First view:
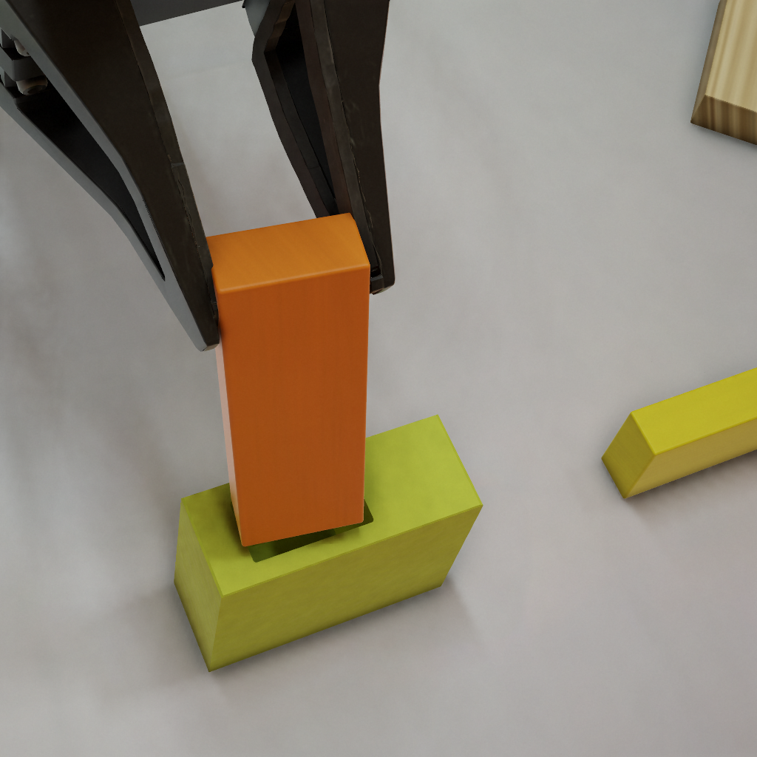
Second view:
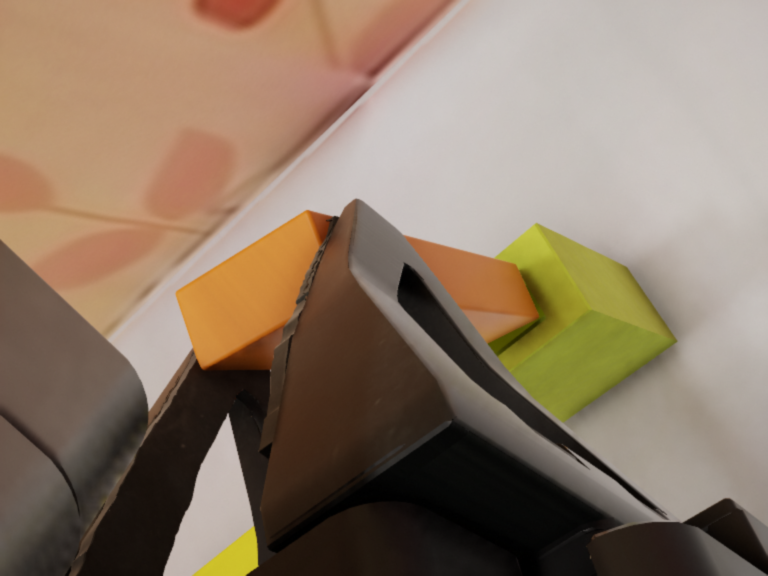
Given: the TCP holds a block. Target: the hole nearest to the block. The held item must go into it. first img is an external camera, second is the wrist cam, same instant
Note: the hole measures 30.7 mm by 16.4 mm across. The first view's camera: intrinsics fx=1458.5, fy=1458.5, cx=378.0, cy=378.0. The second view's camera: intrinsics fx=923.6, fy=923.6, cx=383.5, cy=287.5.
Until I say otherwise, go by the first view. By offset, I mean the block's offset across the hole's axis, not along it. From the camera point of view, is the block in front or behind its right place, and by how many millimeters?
In front, 2.2 mm

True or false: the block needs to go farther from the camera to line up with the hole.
True

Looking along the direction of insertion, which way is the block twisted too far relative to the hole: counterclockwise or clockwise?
clockwise

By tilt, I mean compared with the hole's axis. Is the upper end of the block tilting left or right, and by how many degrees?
Left, 9 degrees

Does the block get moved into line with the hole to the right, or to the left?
right

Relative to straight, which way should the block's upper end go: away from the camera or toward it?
Its upper end should go toward the camera.

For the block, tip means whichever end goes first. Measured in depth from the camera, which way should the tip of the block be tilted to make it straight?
Away from the camera

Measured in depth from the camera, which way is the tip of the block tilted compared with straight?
Toward the camera
